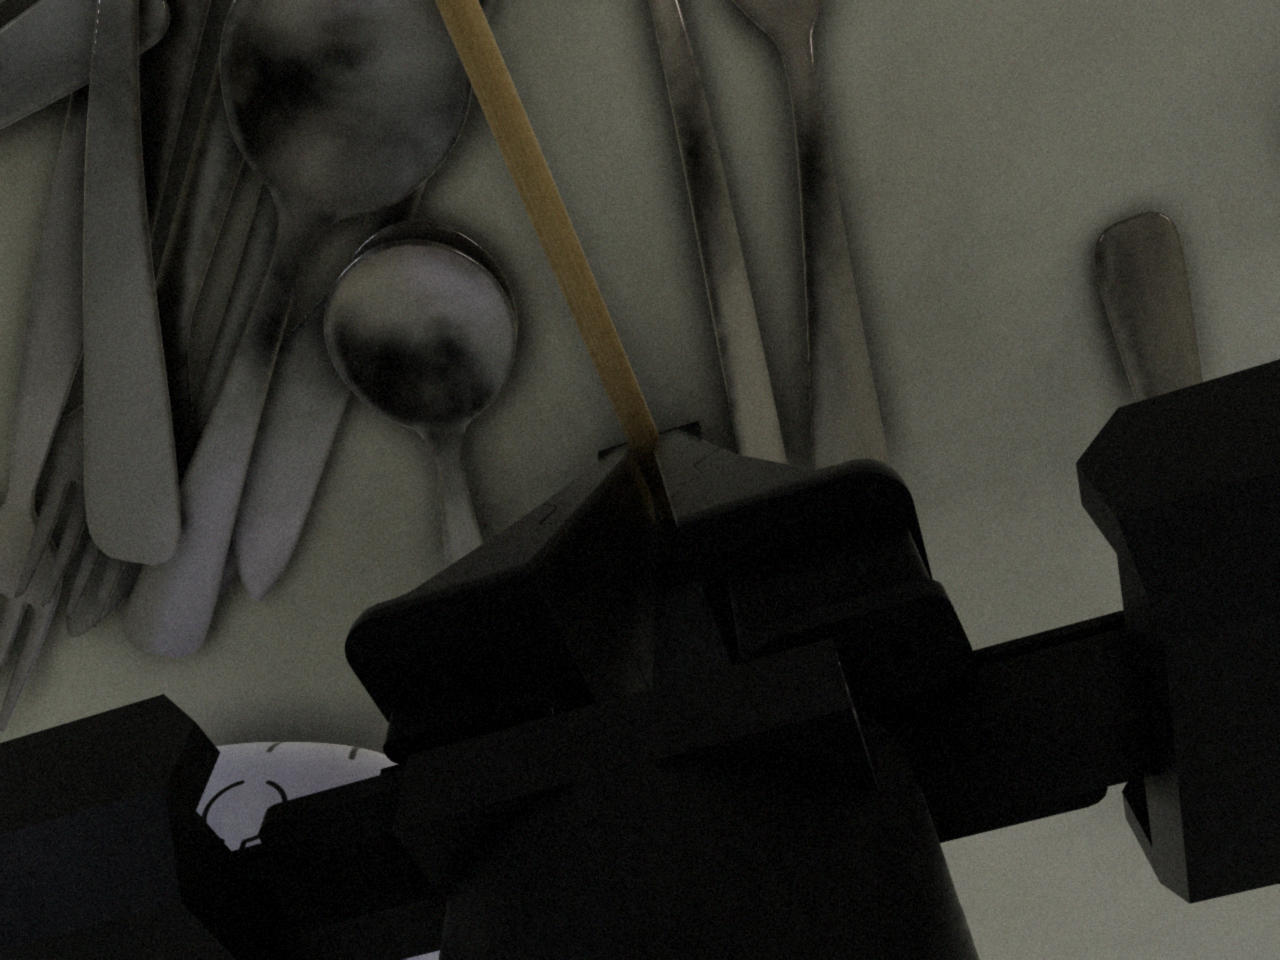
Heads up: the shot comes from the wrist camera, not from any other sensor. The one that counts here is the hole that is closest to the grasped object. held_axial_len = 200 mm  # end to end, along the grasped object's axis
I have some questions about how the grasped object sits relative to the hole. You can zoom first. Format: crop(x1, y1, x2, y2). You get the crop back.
crop(620, 420, 780, 580)
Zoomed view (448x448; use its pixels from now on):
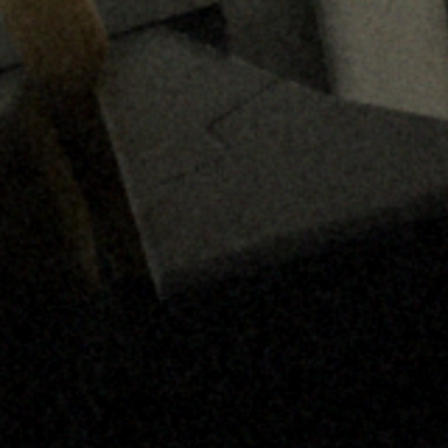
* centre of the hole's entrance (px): (159, 270)
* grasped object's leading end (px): (152, 252)
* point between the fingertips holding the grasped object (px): (103, 91)
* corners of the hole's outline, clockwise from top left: (104, 255), (207, 224), (216, 286), (109, 317)
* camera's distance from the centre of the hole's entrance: 20.9 cm
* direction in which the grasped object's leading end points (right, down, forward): [0.32, 0.73, 0.60]
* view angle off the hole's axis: 56°

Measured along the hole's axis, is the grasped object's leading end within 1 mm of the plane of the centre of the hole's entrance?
yes
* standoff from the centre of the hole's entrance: 0.6 mm
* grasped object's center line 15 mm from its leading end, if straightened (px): (88, 84)
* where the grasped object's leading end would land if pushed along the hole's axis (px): (154, 258)

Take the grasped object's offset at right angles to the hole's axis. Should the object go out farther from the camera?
No

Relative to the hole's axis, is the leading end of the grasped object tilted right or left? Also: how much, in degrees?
right, 2°

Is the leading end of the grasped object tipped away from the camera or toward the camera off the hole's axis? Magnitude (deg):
away, 6°

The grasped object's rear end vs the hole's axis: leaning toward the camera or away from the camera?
toward
